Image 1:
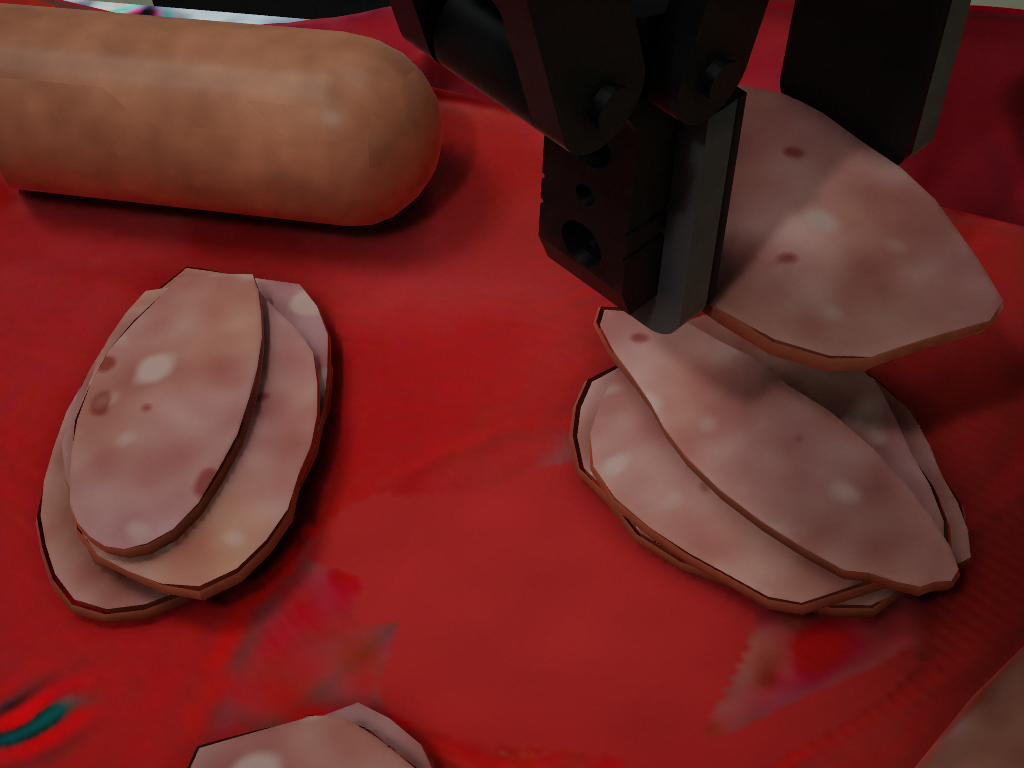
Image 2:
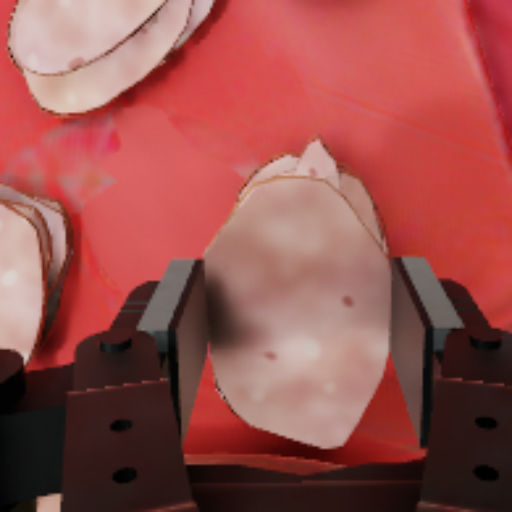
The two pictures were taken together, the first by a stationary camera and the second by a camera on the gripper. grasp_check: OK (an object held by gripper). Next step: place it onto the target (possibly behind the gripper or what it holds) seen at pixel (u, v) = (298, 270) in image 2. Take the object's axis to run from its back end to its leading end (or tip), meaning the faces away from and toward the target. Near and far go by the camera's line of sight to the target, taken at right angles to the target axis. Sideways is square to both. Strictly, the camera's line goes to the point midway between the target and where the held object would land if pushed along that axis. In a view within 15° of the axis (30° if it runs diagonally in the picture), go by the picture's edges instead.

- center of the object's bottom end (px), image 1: (764, 221)
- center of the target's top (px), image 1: (757, 435)
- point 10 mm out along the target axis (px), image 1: (754, 390)
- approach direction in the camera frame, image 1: [0.12, 0.66, 0.74]
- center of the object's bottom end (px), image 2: (296, 315)
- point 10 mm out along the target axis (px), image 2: (294, 280)
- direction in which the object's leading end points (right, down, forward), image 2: [-0.01, -0.27, 0.96]
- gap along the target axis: 40.1 mm
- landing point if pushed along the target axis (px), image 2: (313, 268)
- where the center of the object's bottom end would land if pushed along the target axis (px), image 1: (771, 417)
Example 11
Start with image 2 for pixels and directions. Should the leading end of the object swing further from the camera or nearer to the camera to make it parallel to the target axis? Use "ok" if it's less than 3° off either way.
further
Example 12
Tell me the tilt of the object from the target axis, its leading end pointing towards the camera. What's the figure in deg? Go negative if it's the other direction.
6
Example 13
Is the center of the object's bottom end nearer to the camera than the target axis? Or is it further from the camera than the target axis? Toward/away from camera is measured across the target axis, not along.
nearer
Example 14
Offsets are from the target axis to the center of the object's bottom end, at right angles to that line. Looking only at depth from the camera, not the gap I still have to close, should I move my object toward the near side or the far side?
Toward the far side.
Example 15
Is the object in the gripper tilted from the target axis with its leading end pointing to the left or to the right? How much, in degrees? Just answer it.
10° left
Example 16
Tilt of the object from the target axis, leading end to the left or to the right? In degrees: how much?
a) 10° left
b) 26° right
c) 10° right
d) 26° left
a
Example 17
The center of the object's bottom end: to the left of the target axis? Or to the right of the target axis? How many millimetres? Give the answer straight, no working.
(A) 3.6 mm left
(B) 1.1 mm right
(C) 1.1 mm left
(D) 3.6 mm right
D
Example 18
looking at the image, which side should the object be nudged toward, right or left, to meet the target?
left
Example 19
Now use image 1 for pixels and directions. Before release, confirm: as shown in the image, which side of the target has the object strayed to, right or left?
Right
